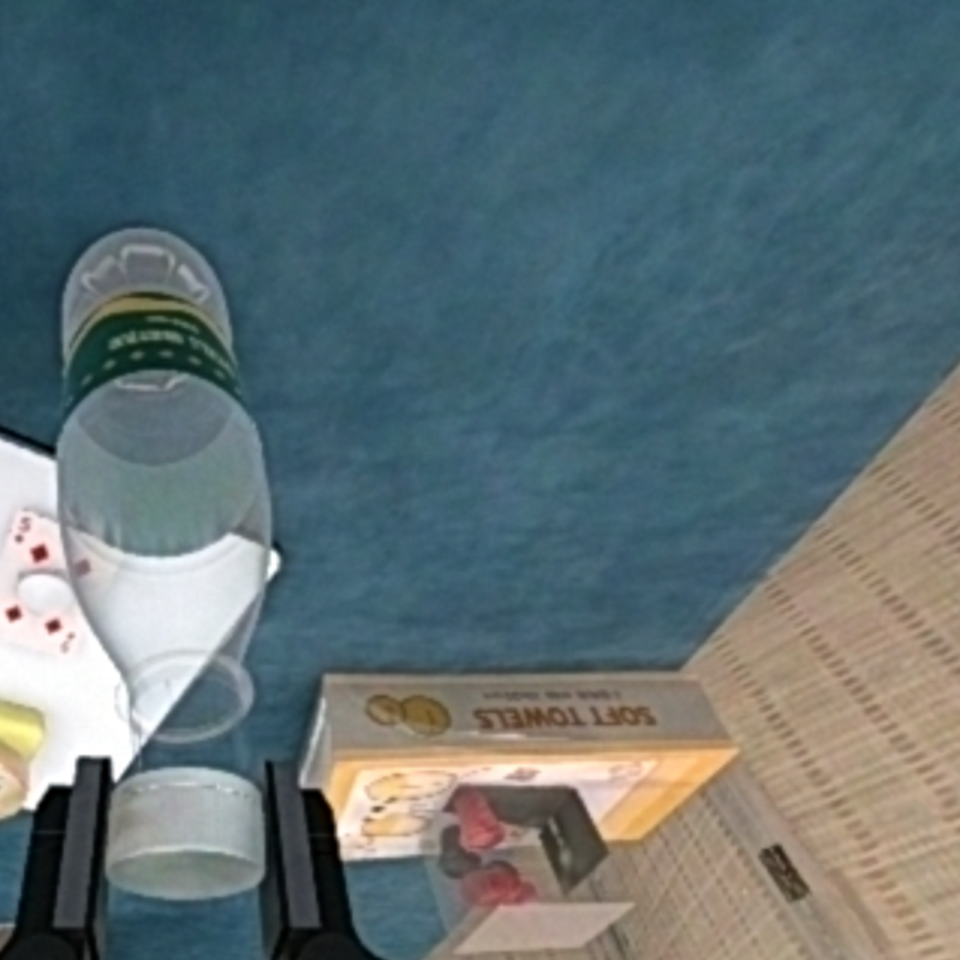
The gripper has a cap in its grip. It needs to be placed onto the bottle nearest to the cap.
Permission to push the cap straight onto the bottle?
No. Tilt the cap's tail end 6 deg right and 8 deg closer to the camera, pivoting on its leading end. Shift the cap 1.7 mm right and 2.1 mm closer to the camera. Then push it straight on.
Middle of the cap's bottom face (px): [186, 799]
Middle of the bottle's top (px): [191, 763]
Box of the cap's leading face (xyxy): [111, 766, 261, 827]
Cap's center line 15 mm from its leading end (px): [185, 870]
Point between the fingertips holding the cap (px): [186, 807]
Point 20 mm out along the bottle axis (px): [200, 848]
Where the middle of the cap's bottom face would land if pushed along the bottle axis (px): [183, 770]
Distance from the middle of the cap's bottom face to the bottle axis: 2.7 mm
